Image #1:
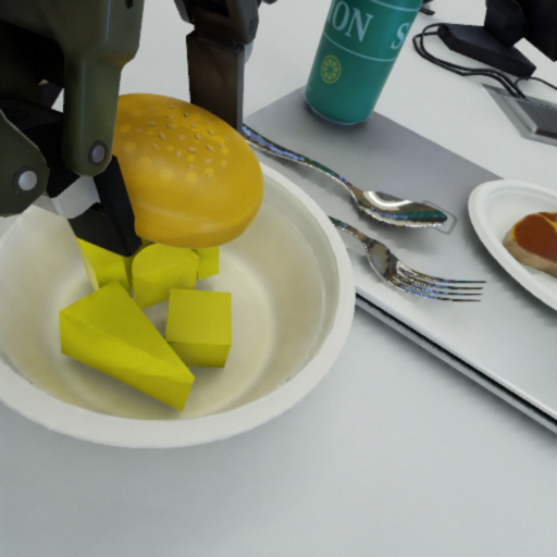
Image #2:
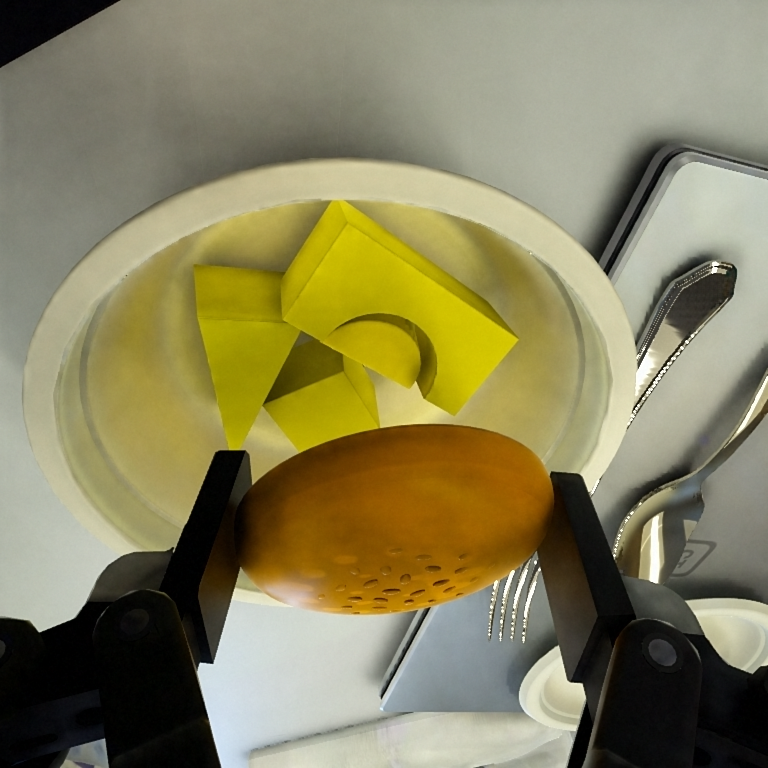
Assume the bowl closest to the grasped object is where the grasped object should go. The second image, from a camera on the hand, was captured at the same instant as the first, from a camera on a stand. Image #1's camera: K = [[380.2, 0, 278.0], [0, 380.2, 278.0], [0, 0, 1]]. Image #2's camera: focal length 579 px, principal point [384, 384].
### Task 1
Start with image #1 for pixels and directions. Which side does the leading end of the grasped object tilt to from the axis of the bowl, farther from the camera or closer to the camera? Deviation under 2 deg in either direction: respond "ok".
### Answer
farther

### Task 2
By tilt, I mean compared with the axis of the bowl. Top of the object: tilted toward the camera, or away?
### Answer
Toward

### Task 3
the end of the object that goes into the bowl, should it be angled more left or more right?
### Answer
right

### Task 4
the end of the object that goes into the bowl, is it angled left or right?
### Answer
left

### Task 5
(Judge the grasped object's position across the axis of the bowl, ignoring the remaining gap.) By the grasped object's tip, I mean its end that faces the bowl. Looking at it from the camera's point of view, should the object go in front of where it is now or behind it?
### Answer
front

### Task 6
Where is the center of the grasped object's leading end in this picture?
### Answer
[174, 175]

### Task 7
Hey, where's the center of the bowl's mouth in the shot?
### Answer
[177, 245]

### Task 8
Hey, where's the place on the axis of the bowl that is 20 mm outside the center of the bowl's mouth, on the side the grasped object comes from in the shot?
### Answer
[180, 208]

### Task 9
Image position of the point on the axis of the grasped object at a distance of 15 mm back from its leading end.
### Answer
[184, 143]

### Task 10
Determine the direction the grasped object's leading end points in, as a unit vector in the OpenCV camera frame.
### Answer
[-0.43, 0.55, 0.72]

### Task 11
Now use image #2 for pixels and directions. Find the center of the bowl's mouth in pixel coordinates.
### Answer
[346, 454]

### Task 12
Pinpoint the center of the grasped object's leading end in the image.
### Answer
[392, 511]

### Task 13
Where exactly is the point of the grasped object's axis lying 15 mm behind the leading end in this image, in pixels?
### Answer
[402, 575]

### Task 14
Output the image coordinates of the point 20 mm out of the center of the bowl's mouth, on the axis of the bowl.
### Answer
[350, 514]

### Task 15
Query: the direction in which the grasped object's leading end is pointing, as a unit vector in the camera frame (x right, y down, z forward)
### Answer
[-0.13, -0.77, 0.62]

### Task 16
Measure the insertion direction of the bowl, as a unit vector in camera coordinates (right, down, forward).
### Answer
[-0.10, -0.64, 0.77]

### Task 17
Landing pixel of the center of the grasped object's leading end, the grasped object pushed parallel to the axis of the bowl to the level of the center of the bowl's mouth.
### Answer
[380, 432]

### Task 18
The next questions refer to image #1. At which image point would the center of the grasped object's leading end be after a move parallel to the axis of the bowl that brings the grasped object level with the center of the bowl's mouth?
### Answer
[172, 224]
